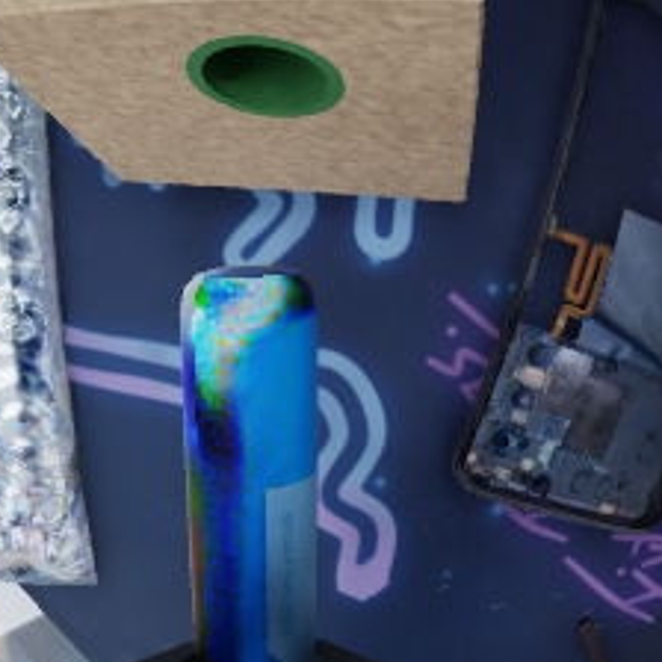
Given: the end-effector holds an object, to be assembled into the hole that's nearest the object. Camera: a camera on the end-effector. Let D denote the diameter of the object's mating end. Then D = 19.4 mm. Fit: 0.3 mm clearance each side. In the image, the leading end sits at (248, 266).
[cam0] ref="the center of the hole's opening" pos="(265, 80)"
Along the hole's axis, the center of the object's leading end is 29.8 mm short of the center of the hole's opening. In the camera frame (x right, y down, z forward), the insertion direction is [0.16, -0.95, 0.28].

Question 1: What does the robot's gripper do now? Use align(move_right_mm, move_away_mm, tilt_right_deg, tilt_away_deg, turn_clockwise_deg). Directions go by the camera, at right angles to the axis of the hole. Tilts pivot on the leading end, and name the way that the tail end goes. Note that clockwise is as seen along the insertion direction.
align(-2.1, 0.2, -11, -17, 0)

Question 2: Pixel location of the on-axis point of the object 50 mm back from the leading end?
(252, 584)

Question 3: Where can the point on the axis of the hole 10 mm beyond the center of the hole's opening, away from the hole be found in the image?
(255, 137)

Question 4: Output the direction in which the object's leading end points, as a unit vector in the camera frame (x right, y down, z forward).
[-0.02, -1.00, -0.02]

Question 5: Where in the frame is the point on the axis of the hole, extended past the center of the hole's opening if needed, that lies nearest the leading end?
(233, 264)

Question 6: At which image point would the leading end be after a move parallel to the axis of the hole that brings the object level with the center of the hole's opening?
(278, 82)
